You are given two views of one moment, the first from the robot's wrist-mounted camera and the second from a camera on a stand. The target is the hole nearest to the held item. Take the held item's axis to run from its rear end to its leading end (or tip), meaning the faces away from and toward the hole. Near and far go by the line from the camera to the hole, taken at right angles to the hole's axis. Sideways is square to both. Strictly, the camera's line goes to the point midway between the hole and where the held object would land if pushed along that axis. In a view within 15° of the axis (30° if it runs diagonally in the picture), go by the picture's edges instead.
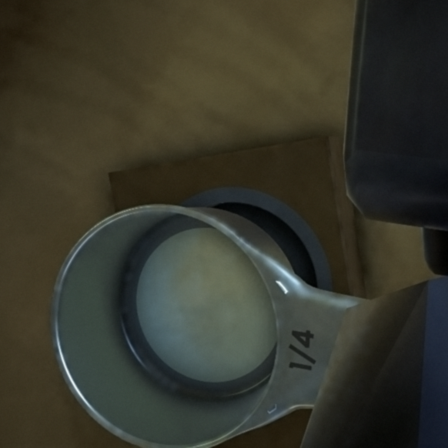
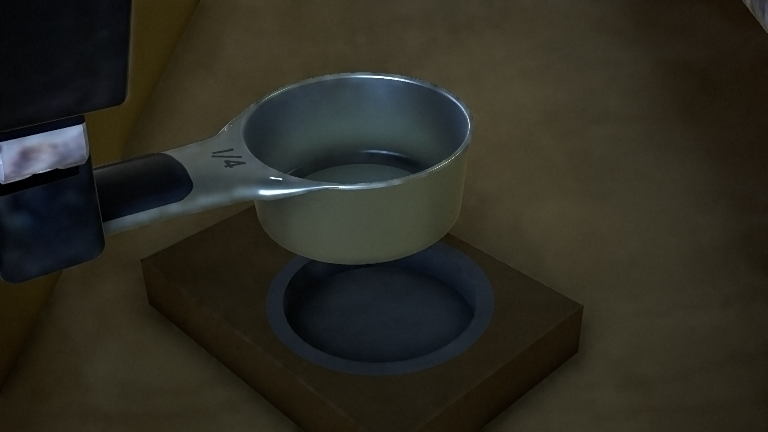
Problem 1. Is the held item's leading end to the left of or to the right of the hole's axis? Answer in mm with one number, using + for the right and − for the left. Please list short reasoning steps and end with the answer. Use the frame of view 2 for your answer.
Leading end at (359,207), hole at (380,296)
Gap along the axis ≈ 36.2 mm
Pushed straight in, it lands at (363,313)
Its miss has a component of 17.2 px to the left
Scale that way ≈ 3.44 px/mm
Offset = 17.2 / 3.44 = 5.0 mm
Final answer: -5.0
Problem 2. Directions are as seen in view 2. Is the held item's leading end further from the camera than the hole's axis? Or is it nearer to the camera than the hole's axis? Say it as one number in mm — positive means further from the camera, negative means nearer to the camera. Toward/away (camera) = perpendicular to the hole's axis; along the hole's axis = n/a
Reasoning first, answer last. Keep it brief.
View 2: leading end at (359,207), hole at (380,296)
View 1: leading end at (209,304), hole at (234,287)
Let g be the gap along the axis, d the offset away from view 2's camera, and s the offset to the right in view 2
s ≈ -5.0 mm
In view 2 it looks 23.7 mm out along the axis: 0.78 g + 0.62 d + 0.01 s = 23.7
In view 1 it looks 0.9 mm across the axis (down is positive): 0.47 d - 0.88 s = 0.9
Solving: g = 36.4 mm, d = -7.4 mm
Final answer: -7.4
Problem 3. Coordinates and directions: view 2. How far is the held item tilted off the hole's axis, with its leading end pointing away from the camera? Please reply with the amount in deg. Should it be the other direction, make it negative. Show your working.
If it were straight, the held item would be seen about 57° from end-on
It's seen about 57° from end-on
Its rear end leans 57 - 57 = 0°
Final answer: 0
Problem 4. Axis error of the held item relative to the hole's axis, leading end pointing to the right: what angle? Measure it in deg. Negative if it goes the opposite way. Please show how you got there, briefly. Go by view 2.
Leading end at (359,207)
30 mm back along its center line: (355,106)
If it were straight, that would be at (355,106)
The difference has a component of 0.6 px to the left
At about 4.03 px/mm, that's 0.6 / 4.03 = 0.1 mm
Its rear end leans asin(0.1 / 30) = 0° that way
Final answer: 0
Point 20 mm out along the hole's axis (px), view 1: (207,302)
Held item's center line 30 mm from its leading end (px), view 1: (151,336)
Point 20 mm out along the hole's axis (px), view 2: (378,240)
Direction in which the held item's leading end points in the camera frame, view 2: [0.02, 0.83, 0.56]
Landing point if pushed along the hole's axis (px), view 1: (258,278)
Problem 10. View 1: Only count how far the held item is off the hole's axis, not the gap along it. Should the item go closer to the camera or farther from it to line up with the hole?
Farther
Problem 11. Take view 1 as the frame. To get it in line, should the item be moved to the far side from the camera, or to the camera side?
To the far side from the camera, 8.9 mm.
